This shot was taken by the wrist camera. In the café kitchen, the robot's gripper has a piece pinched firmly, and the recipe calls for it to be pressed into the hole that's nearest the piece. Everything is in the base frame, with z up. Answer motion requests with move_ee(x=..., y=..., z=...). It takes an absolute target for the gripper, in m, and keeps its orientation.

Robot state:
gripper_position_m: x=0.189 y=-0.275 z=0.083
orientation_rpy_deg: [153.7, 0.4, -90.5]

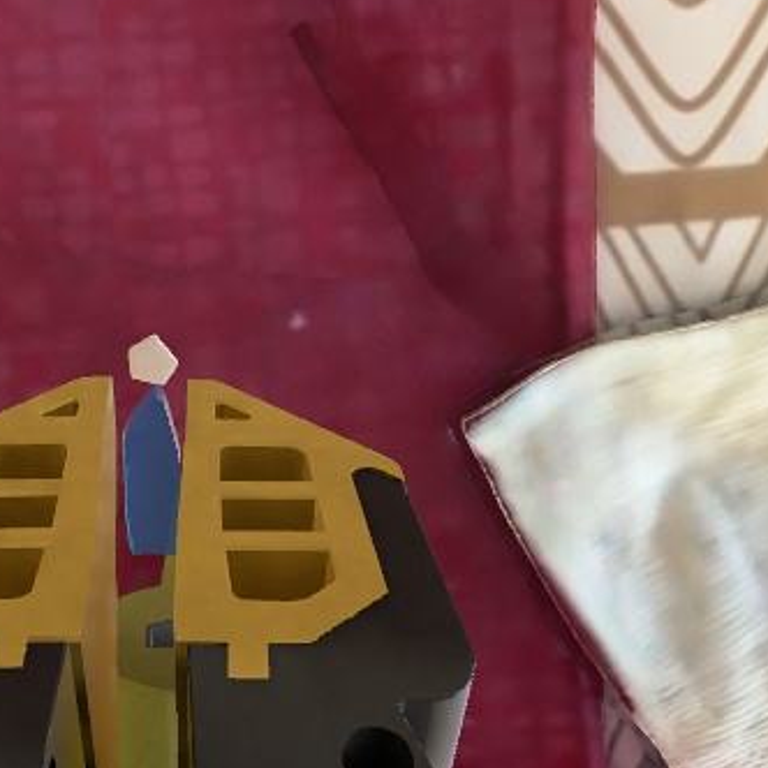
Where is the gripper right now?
x=0.189 y=-0.275 z=0.083
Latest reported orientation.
[153.7, 0.4, -90.5]
